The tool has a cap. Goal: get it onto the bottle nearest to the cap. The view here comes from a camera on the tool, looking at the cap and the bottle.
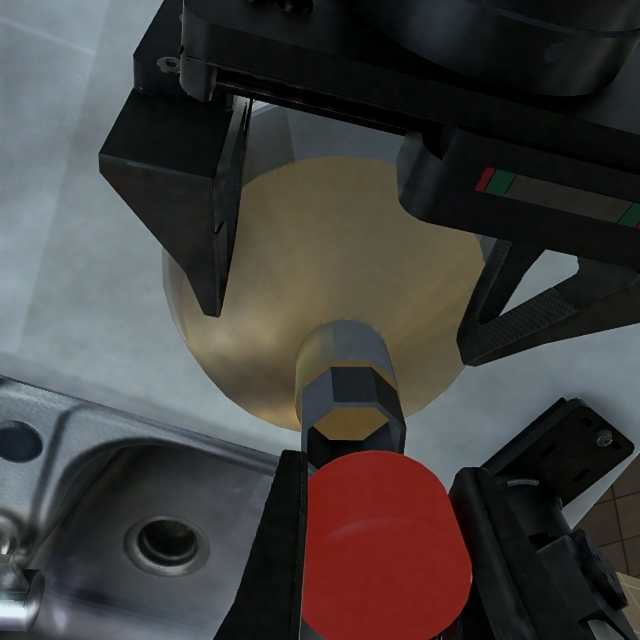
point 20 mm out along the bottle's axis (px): (361, 507)
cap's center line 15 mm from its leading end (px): (379, 568)
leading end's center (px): (370, 511)
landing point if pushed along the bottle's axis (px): (360, 445)
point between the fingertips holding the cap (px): (379, 472)
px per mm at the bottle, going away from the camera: 3.4
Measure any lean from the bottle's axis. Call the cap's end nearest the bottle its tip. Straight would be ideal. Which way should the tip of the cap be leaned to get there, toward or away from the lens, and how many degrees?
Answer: Toward the lens, 4.2°
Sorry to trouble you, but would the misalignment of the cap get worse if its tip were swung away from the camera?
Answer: Yes
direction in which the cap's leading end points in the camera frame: [-0.02, -0.37, 0.93]
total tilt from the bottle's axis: 4.2 deg
